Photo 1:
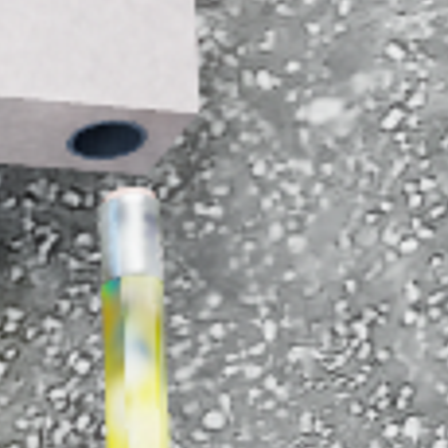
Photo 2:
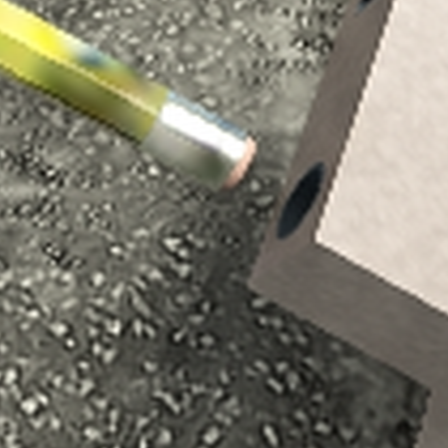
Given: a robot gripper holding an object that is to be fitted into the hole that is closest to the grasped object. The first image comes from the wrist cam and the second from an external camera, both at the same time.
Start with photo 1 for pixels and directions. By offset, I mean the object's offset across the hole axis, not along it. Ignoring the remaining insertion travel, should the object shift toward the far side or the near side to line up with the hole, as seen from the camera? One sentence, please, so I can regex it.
It should shift toward the far side.

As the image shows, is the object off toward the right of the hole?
Yes
